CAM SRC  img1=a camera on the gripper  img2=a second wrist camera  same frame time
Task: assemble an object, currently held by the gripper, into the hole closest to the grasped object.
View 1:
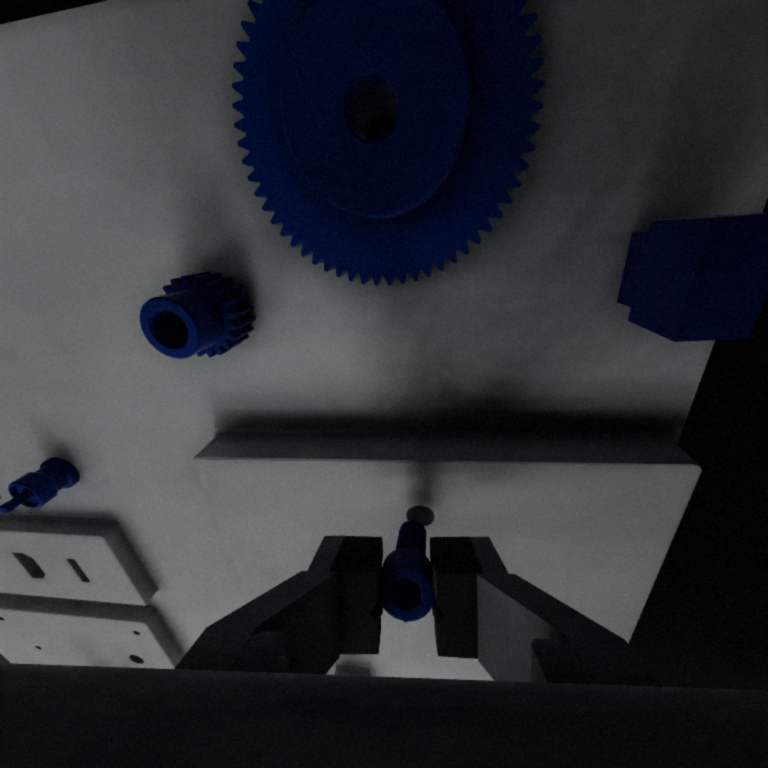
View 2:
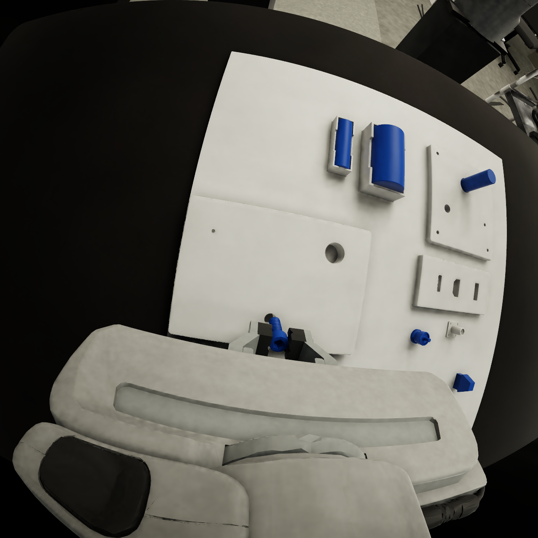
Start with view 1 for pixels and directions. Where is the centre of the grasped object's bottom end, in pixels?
x=412, y=532
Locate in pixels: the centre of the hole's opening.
x=420, y=516
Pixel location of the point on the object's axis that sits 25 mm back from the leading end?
x=406, y=585
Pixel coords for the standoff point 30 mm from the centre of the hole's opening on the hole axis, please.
x=417, y=615
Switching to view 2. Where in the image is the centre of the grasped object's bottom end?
x=274, y=321
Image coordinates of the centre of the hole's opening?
x=270, y=319
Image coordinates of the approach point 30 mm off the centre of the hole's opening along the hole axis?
x=277, y=326
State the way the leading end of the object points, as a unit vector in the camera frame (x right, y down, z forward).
[-0.09, -0.37, 0.92]
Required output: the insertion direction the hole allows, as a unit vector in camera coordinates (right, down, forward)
[-0.16, 0.02, 0.99]
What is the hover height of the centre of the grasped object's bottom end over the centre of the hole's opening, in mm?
6.5 mm
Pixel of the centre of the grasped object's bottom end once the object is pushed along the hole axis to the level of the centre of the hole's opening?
x=273, y=320
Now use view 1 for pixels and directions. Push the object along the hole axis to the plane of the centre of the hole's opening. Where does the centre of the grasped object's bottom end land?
x=413, y=515
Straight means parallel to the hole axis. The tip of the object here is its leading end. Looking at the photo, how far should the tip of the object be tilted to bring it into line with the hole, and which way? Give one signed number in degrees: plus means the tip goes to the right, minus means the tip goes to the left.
-2°
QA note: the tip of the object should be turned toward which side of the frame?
Left
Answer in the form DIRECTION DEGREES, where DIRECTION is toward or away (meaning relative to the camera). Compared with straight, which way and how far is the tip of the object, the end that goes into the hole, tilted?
away 23
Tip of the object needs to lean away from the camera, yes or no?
No
